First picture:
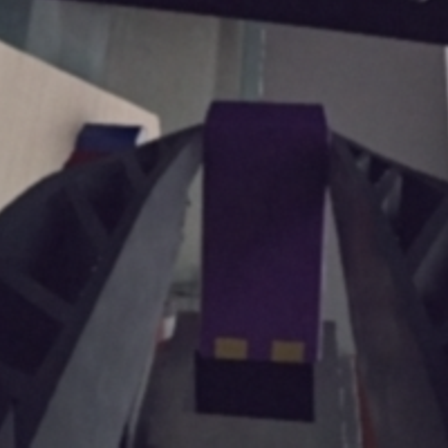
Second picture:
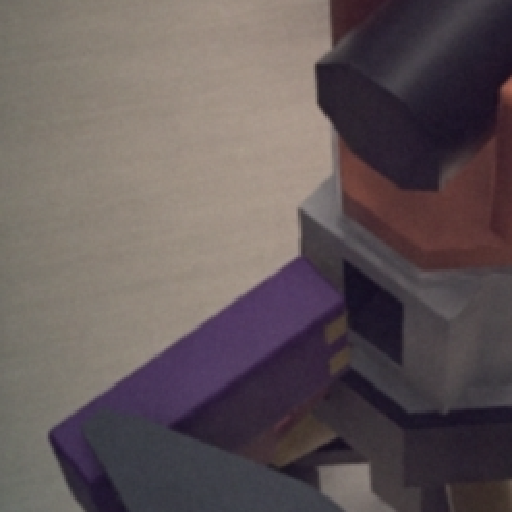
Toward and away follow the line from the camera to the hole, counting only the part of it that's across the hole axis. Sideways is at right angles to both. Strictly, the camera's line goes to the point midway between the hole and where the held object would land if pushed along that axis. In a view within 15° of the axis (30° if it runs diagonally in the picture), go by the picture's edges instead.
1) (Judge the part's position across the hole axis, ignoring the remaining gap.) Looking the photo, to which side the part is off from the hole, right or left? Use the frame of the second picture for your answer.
Left
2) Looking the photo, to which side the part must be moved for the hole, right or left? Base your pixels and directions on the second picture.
Right
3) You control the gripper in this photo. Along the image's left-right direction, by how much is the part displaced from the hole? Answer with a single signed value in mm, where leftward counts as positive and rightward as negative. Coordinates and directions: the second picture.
+5.7 mm
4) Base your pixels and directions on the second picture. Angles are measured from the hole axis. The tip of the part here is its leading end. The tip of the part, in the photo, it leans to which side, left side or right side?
right
